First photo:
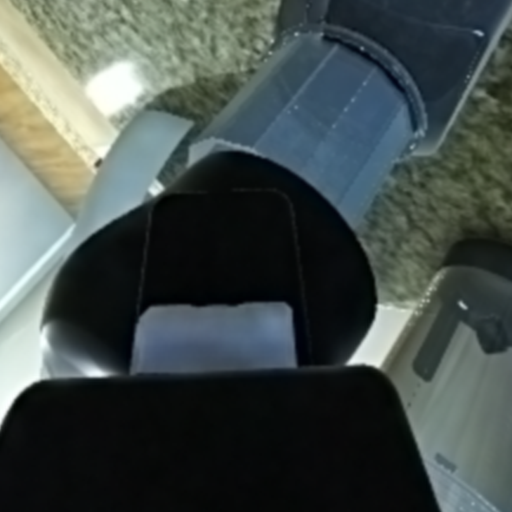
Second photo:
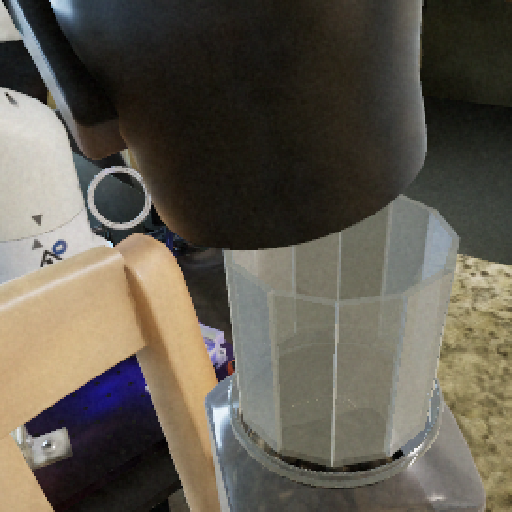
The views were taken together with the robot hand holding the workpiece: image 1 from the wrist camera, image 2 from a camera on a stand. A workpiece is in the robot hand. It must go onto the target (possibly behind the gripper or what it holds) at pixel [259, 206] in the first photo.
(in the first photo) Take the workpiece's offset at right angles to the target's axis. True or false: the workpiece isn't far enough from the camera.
True

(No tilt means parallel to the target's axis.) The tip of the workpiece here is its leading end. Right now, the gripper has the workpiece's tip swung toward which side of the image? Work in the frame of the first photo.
Right

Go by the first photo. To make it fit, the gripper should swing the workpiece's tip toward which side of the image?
Left

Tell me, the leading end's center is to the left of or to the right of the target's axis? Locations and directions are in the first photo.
Right

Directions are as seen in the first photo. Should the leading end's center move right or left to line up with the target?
Left

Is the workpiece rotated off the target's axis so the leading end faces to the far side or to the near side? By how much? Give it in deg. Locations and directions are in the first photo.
Far side, 13°
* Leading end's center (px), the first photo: (268,253)
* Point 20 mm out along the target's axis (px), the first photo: (205,278)
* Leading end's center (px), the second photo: (287,161)
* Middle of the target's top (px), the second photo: (340,234)
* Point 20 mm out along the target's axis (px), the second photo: (343,118)
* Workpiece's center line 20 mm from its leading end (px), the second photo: (255,40)
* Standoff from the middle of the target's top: 10.6 mm
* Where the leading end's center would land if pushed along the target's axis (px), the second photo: (289,217)
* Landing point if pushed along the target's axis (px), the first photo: (296,213)
